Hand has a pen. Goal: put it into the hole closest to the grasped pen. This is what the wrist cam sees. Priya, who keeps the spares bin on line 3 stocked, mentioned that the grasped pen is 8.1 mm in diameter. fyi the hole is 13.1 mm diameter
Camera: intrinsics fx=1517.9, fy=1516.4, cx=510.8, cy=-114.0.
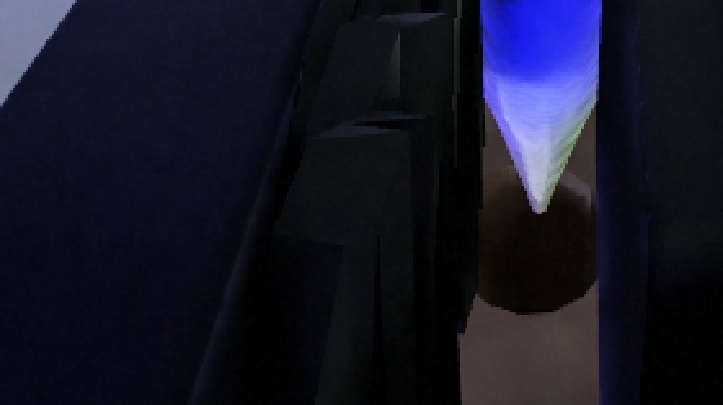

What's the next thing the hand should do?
It's lined up and straight, so push it straight in.
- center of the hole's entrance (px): (530, 236)
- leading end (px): (539, 205)
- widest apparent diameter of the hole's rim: 163 px
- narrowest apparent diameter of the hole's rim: 149 px
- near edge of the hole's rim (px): (532, 315)
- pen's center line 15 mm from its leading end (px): (540, 110)
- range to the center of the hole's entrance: 12.8 cm
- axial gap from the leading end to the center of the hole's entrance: 9.3 mm
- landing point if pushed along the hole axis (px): (540, 256)
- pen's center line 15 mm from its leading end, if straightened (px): (537, 109)
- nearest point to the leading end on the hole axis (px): (528, 185)
